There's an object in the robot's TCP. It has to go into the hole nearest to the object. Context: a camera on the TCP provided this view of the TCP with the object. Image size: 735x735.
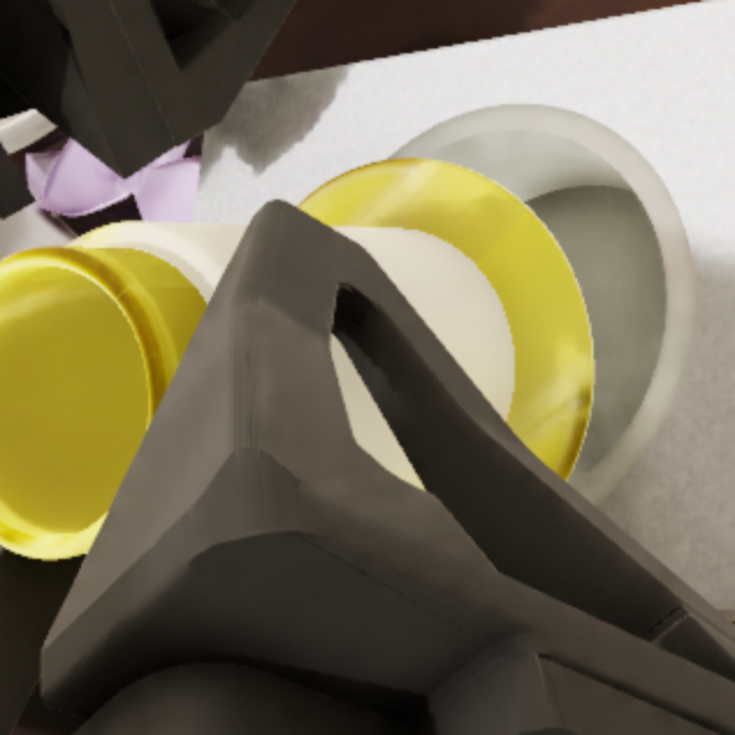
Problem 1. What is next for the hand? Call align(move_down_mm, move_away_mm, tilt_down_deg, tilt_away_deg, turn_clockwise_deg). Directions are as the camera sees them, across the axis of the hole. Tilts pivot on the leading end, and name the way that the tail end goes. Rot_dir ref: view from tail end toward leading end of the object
align(-10.3, 0.5, -13, 7, 0)

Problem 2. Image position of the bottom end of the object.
(407, 363)

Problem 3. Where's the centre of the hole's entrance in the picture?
(483, 316)

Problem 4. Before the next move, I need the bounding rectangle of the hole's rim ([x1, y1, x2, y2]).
[321, 129, 667, 519]

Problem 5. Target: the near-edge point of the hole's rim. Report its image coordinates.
(651, 381)

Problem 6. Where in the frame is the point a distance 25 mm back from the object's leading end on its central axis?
(301, 373)

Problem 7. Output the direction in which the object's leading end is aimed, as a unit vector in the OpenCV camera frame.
[0.47, 0.08, 0.88]

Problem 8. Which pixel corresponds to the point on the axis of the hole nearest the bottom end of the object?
(432, 293)

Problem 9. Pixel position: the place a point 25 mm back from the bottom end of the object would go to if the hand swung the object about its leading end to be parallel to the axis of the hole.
(299, 323)

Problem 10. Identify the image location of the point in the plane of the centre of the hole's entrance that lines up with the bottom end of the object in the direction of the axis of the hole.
(459, 382)
